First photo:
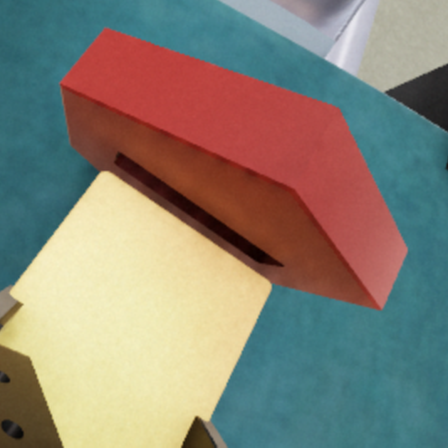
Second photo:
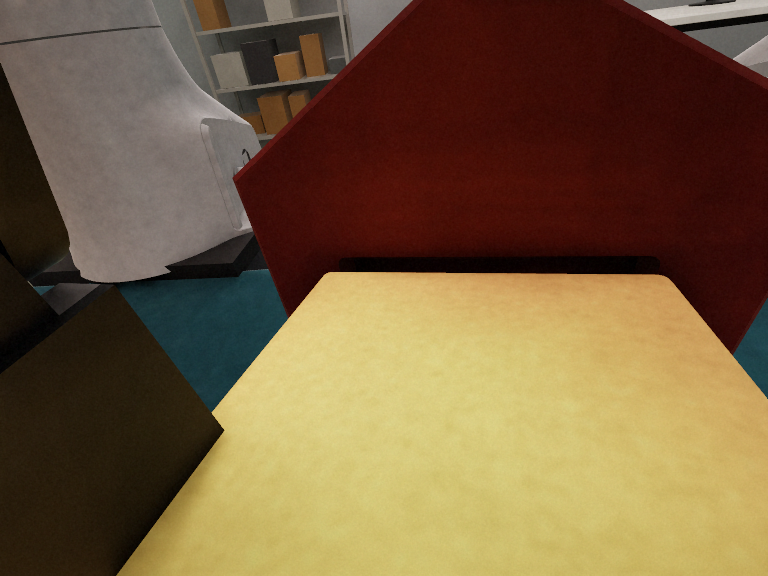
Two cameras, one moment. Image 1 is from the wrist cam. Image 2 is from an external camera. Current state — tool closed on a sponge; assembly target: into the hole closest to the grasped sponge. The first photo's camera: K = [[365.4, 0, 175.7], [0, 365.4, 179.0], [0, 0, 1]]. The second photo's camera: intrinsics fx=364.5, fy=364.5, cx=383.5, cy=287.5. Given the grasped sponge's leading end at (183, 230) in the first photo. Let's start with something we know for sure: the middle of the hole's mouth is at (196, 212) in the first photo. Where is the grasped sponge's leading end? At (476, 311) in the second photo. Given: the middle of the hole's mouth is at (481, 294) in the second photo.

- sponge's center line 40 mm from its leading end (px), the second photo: (469, 487)
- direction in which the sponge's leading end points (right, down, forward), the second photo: [0.23, -0.50, 0.83]
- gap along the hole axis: 8 mm
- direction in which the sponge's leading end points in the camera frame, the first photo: [0.49, -0.78, 0.38]
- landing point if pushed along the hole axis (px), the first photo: (195, 210)
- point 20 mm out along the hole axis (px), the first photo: (165, 261)
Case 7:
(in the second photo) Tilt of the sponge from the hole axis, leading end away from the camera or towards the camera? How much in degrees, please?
away, 7 degrees
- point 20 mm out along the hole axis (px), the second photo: (480, 358)
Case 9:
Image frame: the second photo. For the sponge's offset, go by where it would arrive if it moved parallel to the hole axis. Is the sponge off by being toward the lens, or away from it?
Toward the lens, 2 mm.
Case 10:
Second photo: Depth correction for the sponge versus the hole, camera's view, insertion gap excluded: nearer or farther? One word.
farther
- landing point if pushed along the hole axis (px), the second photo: (476, 288)
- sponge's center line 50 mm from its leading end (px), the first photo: (99, 373)
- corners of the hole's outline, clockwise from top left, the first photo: (118, 150), (287, 267), (258, 263), (113, 163)
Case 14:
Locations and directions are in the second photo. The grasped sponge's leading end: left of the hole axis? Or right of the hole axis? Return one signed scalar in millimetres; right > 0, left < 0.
-1
